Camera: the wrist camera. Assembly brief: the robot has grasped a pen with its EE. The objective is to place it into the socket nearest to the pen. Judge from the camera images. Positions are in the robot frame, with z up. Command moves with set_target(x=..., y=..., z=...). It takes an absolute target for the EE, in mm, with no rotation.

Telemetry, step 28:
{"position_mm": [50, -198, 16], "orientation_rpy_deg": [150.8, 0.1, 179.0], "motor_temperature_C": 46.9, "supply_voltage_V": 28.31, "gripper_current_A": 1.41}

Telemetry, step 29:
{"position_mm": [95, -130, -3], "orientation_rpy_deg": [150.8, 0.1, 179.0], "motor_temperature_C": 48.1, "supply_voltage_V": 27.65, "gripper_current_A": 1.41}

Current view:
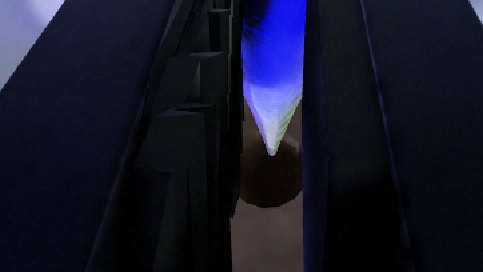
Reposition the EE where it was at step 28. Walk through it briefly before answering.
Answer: Now at [95, -130, -3]
Move by [-45, -68, 19]
x: 95 - 45 = 50
y: -130 - 68 = -198
z: -3 + 19 = 16
Answer: set_target(x=50, y=-198, z=16)
